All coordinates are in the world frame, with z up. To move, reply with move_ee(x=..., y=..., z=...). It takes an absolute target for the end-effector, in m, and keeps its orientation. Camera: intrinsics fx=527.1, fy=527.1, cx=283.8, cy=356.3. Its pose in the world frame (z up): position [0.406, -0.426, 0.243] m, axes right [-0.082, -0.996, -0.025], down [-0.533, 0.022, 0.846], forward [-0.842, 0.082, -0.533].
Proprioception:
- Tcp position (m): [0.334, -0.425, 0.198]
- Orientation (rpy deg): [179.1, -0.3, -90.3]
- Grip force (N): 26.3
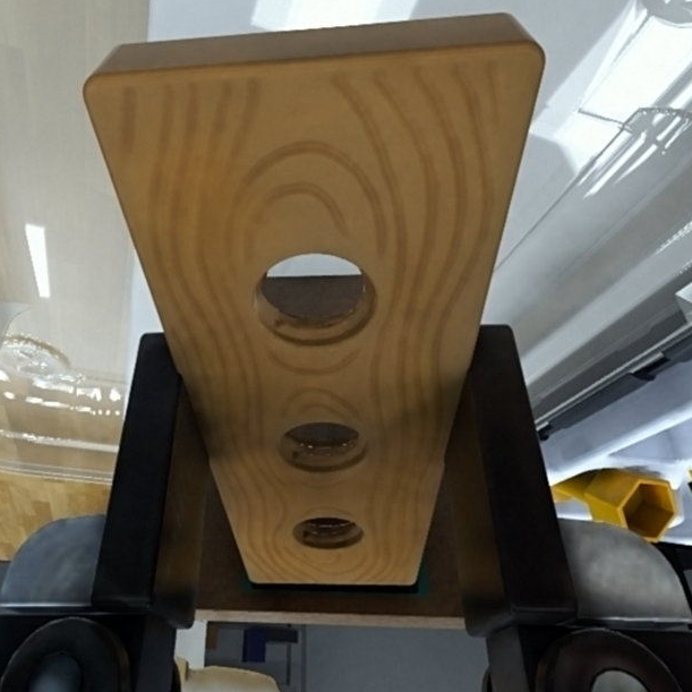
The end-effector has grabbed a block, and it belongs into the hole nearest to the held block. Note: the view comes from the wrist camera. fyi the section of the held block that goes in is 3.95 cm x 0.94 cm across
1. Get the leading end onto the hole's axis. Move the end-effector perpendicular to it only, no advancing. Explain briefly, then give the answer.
Now at [0.334, -0.425, 0.198]
Move by [0.000, -0.001, 0.000]
x: 0.334 + 0.000 = 0.334
y: -0.425 - 0.001 = -0.426
z: 0.198 + 0.000 = 0.198
=> move_ee(x=0.334, y=-0.426, z=0.198)
